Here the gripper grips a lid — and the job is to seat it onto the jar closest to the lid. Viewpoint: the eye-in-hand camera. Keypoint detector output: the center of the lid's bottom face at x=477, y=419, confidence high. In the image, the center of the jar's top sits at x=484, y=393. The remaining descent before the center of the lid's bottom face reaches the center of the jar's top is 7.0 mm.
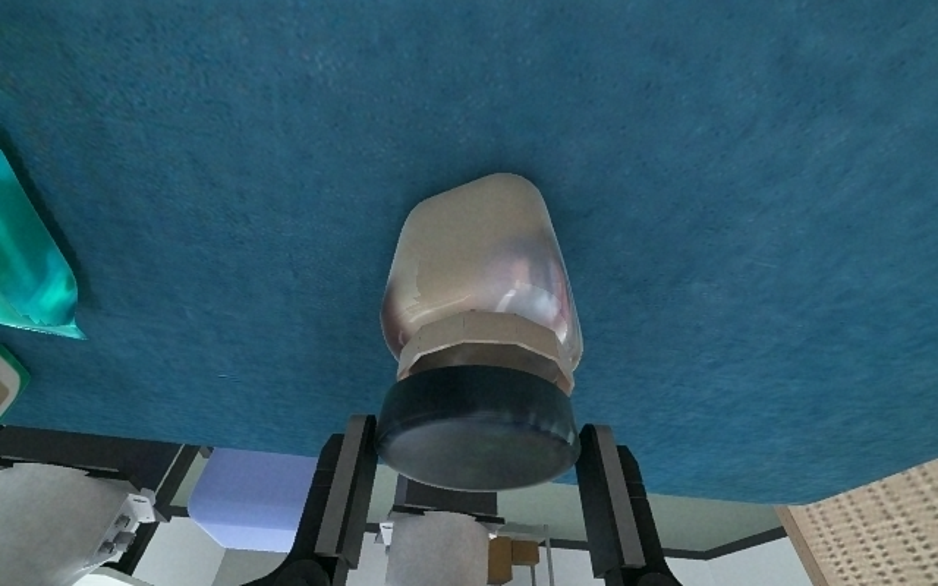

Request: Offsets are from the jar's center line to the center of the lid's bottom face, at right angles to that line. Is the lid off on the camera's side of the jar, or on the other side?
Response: the other side

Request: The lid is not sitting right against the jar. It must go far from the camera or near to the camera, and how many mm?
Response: Near to the camera, by 5 mm.

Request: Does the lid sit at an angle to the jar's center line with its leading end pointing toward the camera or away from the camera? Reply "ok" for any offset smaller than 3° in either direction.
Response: ok

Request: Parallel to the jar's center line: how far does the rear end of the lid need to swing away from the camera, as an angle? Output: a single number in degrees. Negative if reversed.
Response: -1

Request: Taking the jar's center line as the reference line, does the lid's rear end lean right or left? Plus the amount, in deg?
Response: 0°
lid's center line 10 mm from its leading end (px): x=476, y=448
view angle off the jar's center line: 60°
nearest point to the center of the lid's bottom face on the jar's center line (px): x=484, y=411
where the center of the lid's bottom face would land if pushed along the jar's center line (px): x=477, y=400
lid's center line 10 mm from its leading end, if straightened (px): x=476, y=447
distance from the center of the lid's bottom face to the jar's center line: 6 mm
